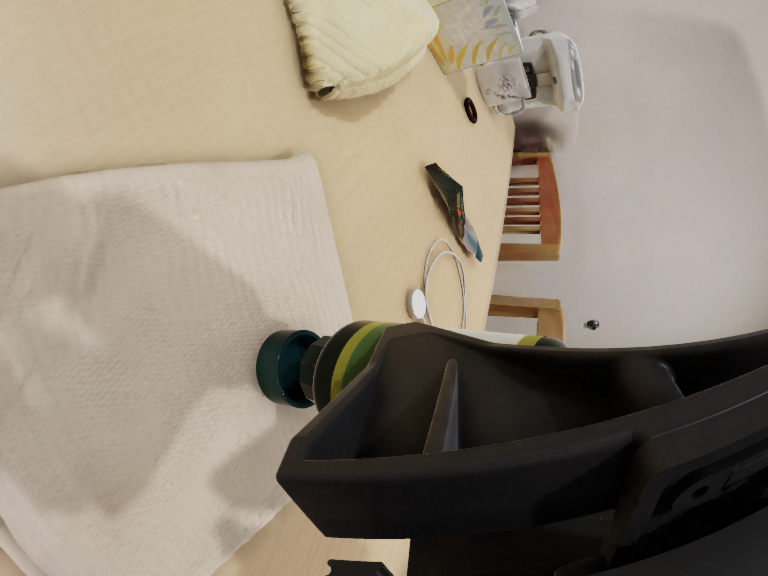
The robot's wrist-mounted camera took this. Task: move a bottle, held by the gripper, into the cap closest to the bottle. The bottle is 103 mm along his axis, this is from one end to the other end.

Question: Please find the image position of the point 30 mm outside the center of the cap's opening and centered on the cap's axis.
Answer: x=355, y=373

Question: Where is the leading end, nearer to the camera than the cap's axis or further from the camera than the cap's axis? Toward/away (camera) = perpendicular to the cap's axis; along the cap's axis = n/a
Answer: Nearer

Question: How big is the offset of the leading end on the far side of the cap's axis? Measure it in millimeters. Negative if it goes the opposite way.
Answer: -2.2

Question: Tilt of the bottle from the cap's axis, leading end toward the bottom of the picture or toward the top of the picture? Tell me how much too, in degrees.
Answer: 7 deg up

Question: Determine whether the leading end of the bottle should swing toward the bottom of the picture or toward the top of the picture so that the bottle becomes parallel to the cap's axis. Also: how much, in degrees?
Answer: 7 deg down

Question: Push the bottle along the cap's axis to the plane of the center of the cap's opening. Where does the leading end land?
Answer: x=302, y=368

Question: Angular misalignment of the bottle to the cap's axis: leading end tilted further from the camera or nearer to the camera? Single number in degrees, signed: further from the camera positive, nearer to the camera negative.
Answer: +8

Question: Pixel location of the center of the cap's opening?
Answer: x=305, y=369

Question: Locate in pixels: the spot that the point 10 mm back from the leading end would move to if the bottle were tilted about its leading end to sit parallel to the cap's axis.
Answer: x=345, y=372

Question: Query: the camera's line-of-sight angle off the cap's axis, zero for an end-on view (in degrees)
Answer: 46

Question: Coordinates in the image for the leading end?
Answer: x=328, y=370
